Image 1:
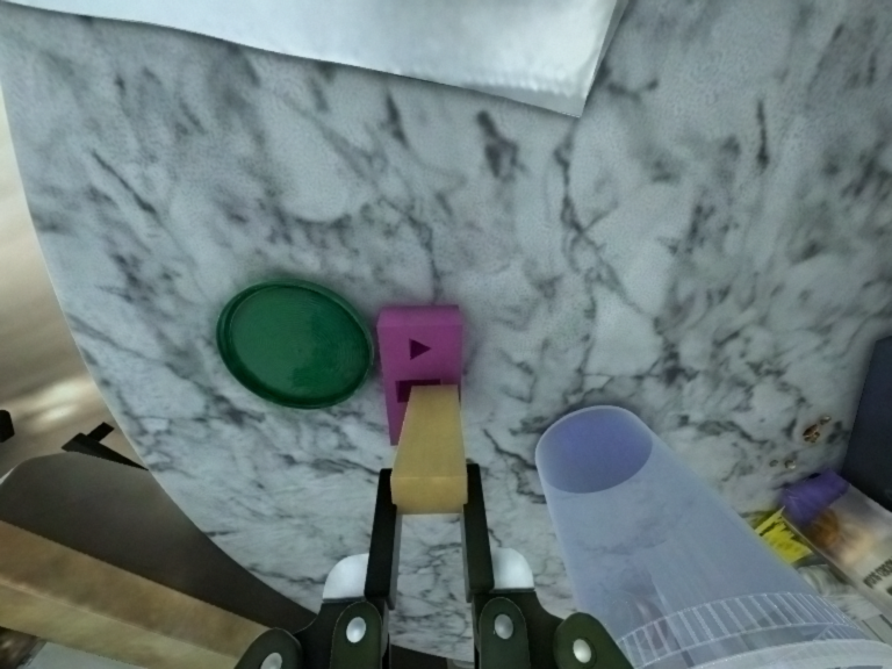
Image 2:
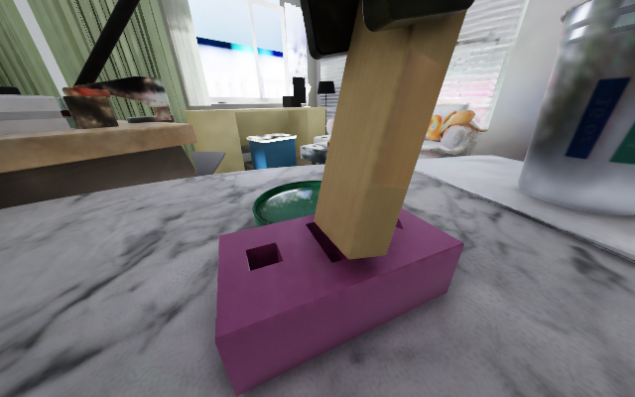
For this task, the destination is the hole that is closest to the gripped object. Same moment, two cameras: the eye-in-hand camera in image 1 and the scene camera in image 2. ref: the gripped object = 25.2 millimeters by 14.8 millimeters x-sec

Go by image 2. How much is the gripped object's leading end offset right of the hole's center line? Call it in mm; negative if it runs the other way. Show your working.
Leading end at (345, 237), hole at (334, 235)
Gap along the axis ≈ 5.4 mm
Pushed straight in, it lands at (345, 249)
Its miss has a component of 10.8 px right
Scale that way ≈ 2.65 px/mm
Offset = 10.8 / 2.65 = 4.1 mm
Answer: 4.1
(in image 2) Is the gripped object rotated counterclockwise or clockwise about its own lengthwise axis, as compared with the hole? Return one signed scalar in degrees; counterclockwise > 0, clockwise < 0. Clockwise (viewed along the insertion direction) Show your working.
Across its leading end, its midline runs from (327, 238) to (362, 236)
Matched to the hole, that would run from (327, 237) to (362, 236)
So it's rolled about 1° counterclockwise
Answer: 1
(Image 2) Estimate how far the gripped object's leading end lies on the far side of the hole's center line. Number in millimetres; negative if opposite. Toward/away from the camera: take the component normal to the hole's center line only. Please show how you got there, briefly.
Image 2: leading end at (345, 237), hole at (334, 235)
Image 1: leading end at (435, 397), hole at (419, 391)
Let g be the gap along the axis, d the offset away from image 2's camera, and s the offset to the right in image 2
s ≈ 4.1 mm
In image 2 it looks -0.3 mm out along the axis: 0.81 g + 0.58 d - 0.02 s = -0.3
In image 1 it looks 8.9 mm across the axis (right is positive): -0.89 d + 0.45 s = 8.9
Solving: g = 5.4 mm, d = -7.9 mm
Answer: -7.9
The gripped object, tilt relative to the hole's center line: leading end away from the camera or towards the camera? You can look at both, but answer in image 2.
towards
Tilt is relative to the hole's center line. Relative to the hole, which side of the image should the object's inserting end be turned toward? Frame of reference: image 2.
Right
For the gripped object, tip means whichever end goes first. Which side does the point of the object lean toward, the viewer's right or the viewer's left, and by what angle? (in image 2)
The viewer's left, 11°
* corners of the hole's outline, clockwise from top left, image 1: (395, 380), (442, 378), (442, 400), (397, 402)
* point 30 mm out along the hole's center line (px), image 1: (418, 429)
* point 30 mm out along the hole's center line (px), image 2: (336, 162)
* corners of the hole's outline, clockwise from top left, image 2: (305, 224), (337, 216), (371, 250), (332, 263)
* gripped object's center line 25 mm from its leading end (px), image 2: (364, 166)
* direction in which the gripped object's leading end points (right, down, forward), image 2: [-0.19, 0.94, 0.28]
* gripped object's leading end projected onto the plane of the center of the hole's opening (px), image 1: (434, 390)
